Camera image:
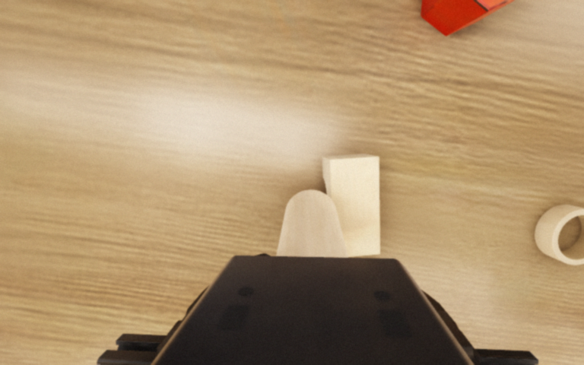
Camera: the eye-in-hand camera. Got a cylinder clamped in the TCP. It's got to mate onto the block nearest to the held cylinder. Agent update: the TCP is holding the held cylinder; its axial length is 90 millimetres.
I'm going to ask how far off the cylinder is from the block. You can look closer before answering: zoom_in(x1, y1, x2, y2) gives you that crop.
zoom_in(200, 145, 420, 365)
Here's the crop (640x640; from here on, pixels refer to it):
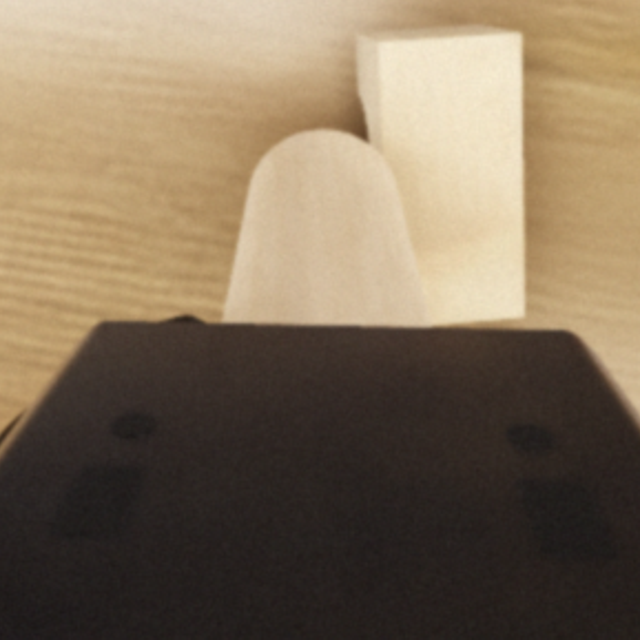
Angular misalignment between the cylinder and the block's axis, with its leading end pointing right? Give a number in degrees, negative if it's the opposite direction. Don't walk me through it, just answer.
6
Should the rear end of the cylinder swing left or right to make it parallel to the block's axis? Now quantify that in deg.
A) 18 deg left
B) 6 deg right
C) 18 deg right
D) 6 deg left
B
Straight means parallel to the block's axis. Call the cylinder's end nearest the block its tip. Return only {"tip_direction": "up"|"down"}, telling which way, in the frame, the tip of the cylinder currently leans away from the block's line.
{"tip_direction": "up"}
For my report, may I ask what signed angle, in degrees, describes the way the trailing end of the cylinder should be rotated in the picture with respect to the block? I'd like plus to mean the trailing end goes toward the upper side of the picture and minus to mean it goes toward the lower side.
+7°
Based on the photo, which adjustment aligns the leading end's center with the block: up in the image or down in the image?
Up
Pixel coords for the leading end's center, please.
(322, 198)
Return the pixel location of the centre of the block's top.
(454, 184)
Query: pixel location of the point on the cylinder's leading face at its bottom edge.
(321, 266)
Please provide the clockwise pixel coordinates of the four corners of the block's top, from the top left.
(377, 41), (522, 31), (526, 318), (389, 329)
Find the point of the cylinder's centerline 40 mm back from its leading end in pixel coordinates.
(325, 294)
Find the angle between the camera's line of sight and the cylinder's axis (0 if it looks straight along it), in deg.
22 deg
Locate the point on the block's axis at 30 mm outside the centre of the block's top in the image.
(500, 225)
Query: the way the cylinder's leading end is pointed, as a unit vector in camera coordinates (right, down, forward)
[0.05, -0.28, 0.96]
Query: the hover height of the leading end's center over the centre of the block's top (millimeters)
5.5 mm
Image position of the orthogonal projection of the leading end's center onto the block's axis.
(461, 190)
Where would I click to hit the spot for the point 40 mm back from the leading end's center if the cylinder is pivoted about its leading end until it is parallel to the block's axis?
(353, 264)
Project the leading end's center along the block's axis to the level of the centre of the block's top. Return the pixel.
(319, 192)
